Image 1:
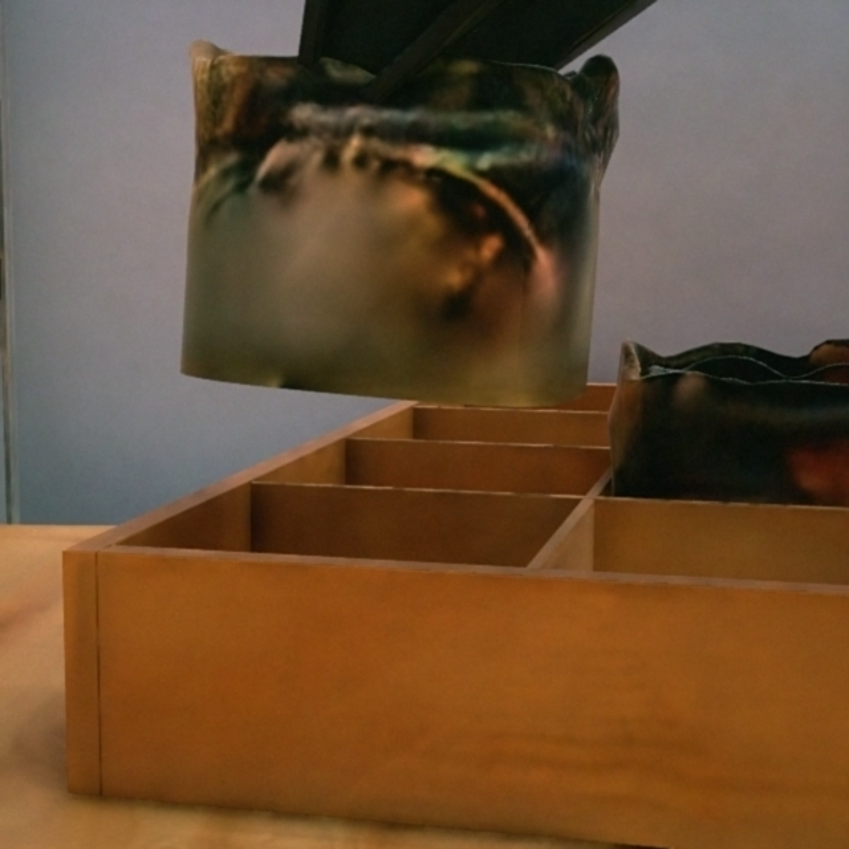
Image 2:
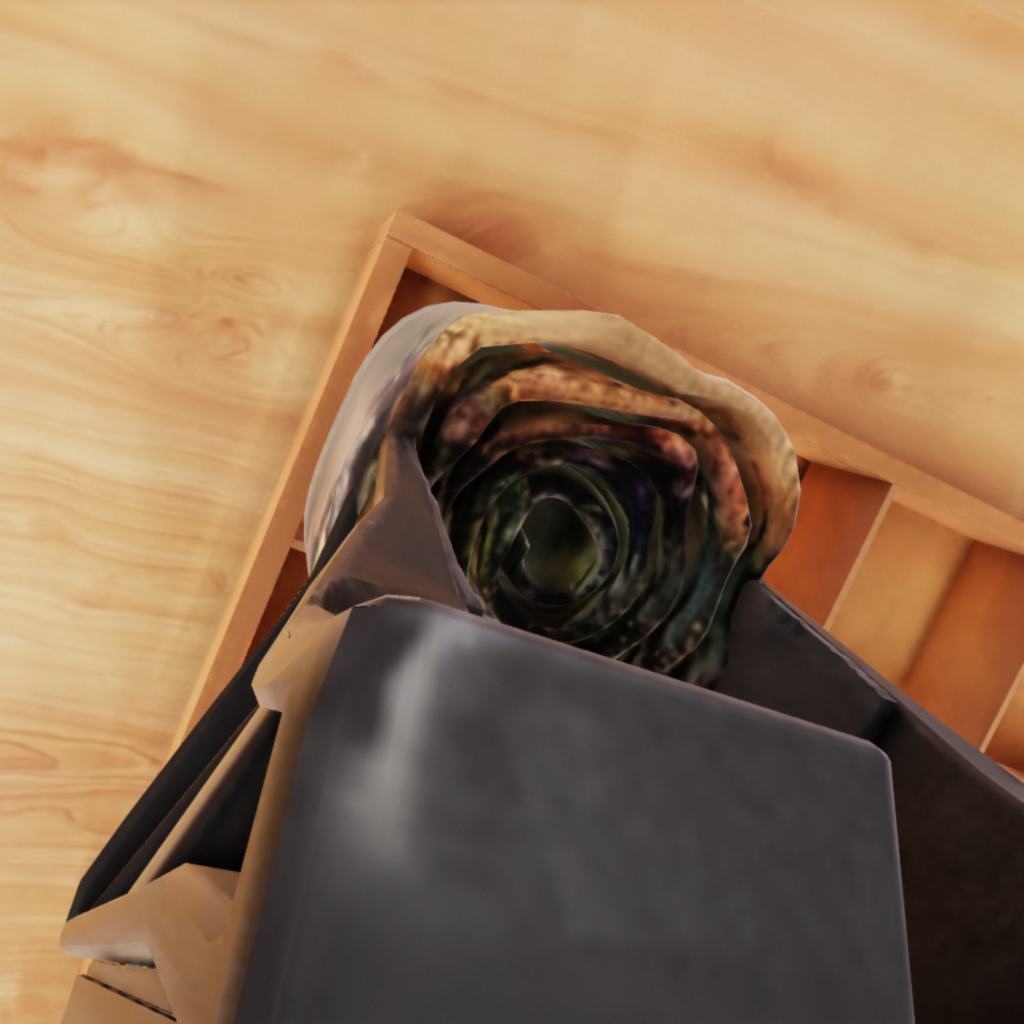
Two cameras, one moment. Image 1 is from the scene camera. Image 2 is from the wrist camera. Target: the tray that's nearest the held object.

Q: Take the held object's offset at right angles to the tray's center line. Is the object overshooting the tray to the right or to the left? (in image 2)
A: left

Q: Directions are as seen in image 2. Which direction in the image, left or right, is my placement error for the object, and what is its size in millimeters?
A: Left, 8 mm

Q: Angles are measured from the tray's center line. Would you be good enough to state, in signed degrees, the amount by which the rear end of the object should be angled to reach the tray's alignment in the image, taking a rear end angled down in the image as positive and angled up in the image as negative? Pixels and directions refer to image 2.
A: -3.6°

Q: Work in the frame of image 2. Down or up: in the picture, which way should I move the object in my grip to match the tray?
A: up

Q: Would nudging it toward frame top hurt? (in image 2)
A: No
